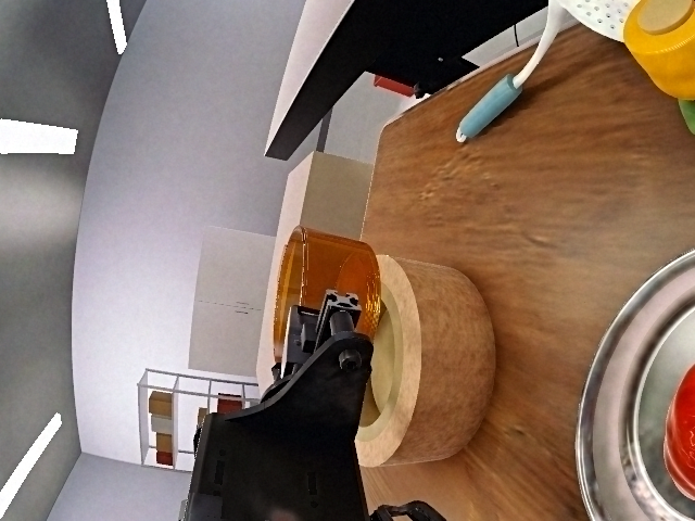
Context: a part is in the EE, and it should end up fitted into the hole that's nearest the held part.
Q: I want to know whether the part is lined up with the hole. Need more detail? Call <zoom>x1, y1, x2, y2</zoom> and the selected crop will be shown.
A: <zoom>130, 100, 550, 520</zoom>
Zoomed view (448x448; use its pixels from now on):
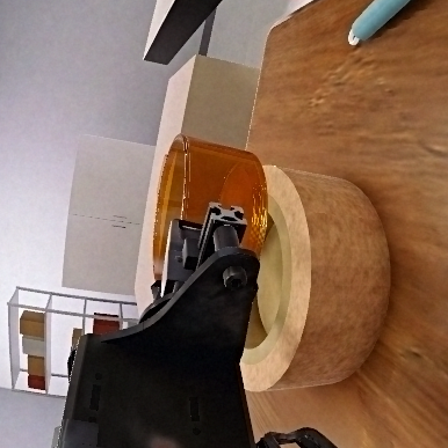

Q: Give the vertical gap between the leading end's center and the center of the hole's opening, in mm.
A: 12.0 mm

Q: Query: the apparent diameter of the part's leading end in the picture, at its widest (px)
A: 141 px

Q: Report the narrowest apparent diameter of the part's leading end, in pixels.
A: 51 px

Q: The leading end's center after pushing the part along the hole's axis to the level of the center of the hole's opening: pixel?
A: (257, 223)

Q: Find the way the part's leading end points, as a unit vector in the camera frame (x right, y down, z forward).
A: [0.94, 0.16, 0.31]

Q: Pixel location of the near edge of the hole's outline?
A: (282, 286)

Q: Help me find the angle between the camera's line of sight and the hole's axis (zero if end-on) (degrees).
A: 67°

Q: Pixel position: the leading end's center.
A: (238, 221)

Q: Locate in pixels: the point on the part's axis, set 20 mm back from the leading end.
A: (203, 217)

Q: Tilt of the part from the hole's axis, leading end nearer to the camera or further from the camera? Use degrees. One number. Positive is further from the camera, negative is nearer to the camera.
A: 0

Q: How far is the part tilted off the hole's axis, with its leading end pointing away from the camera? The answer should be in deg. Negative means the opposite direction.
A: 0

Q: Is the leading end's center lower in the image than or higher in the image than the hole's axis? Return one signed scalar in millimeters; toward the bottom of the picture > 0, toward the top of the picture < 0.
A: -31.3

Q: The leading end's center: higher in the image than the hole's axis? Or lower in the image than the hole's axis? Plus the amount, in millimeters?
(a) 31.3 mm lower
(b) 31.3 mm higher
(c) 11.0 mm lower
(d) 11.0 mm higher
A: b

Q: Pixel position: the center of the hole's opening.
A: (248, 277)

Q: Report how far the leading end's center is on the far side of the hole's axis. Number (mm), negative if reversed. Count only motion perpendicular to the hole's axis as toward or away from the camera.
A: -6.2

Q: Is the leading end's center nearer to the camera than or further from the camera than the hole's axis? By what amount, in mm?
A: nearer, 6.2 mm
